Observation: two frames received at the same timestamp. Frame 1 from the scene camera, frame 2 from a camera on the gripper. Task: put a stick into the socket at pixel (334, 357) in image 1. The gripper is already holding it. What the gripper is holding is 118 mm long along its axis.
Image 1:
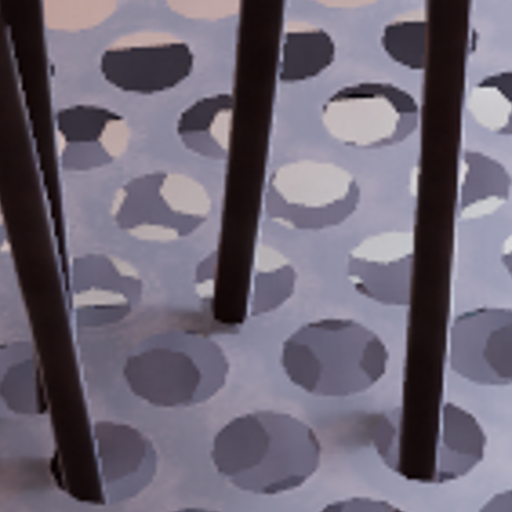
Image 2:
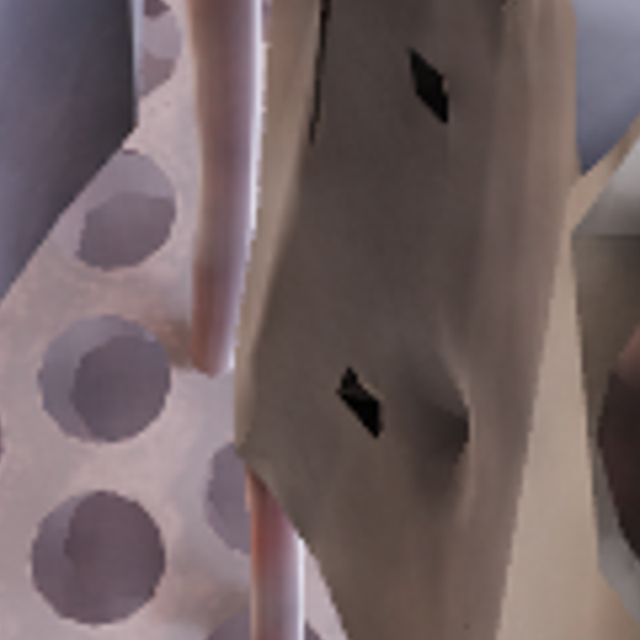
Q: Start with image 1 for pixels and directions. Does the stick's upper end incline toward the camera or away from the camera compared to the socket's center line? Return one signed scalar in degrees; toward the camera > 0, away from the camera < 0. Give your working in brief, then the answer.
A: If it were straight, the stick would be seen about 44° from end-on
It's seen about 41° from end-on
Its upper end leans 44 - 41 = 3° toward the camera, so its lower end points away from the camera
So: 3
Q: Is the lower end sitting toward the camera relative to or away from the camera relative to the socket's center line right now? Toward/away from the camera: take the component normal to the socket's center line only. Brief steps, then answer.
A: Image 1: lower end at (230, 311), socket at (334, 357)
Image 2: lower end at (213, 354), socket at (268, 492)
Let g be the gap along the axis, d the offset away from image 1's camera, and s the offset to the right in image 1
s ≈ -7.9 mm
In image 1 it looks 3.3 mm out along the axis: 0.68 g + 0.73 d + 0.02 s = 3.3
In image 2 it looks -3.6 mm across the axis (right is positive): 0.63 d + 0.77 s = -3.6
Solving: g = 0.9 mm, d = 3.9 mm
So: Away
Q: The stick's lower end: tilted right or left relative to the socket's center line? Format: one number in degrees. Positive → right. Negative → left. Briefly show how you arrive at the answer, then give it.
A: Lower end at (230, 311)
20 mm back along its center line: (239, 122)
If it were straight, that would be at (230, 112)
The difference has a component of 9.4 px right
At about 14.33 px/mm, that's 9.4 / 14.33 = 0.7 mm
Its upper end leans asin(0.7 / 20) = 2° that way, so its lower end points left
So: -2
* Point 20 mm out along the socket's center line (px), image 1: (344, 159)
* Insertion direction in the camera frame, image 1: [0.11, 0.60, 0.79]
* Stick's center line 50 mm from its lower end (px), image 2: (199, 111)
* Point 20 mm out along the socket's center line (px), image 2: (271, 399)
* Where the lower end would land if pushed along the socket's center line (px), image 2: (213, 357)
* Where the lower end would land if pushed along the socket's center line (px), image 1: (230, 318)
